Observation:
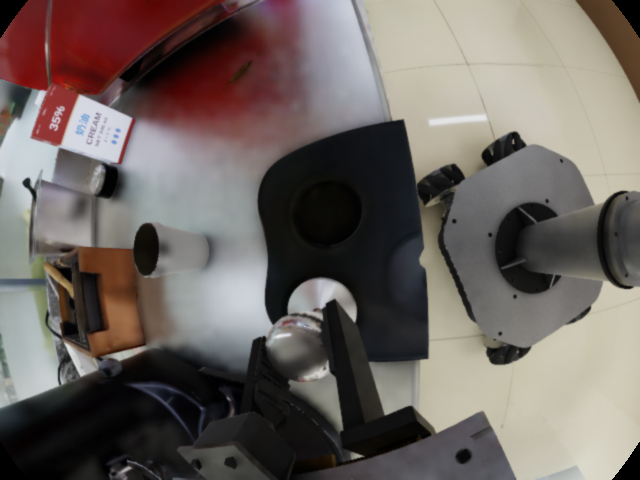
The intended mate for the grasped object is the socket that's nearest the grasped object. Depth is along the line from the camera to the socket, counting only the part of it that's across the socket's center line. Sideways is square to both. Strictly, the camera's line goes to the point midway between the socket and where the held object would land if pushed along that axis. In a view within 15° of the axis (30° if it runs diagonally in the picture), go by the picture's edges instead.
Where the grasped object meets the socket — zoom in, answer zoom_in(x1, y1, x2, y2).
zoom_in(220, 260, 410, 450)
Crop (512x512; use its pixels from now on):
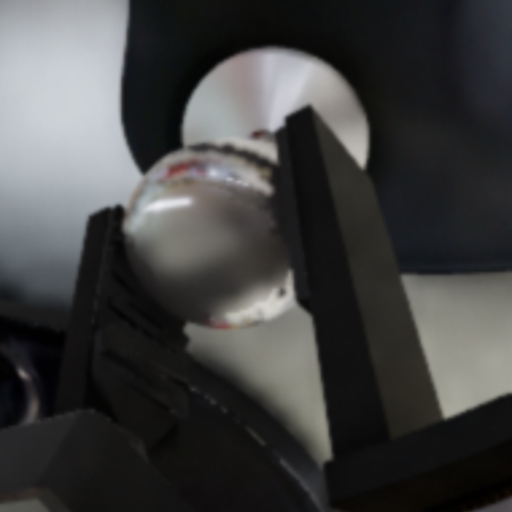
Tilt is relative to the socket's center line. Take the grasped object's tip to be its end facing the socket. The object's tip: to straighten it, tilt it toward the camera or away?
Toward, by 5.5°.
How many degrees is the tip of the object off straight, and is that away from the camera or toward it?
5.5°, away from the camera
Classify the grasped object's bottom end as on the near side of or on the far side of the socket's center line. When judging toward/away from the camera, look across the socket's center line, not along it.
Near side
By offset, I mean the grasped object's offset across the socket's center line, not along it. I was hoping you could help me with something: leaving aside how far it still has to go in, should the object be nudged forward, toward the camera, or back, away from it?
back
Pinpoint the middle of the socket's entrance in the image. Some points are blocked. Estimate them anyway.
[257, 143]
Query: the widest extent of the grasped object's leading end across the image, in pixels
183 px
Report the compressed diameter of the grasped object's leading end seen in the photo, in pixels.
170 px
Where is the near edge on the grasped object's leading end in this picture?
[353, 89]
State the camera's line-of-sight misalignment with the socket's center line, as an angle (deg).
24.3 degrees
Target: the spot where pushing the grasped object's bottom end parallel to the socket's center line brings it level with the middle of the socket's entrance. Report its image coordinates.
[284, 132]
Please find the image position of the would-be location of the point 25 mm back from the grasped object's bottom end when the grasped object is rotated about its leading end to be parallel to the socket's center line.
[246, 154]
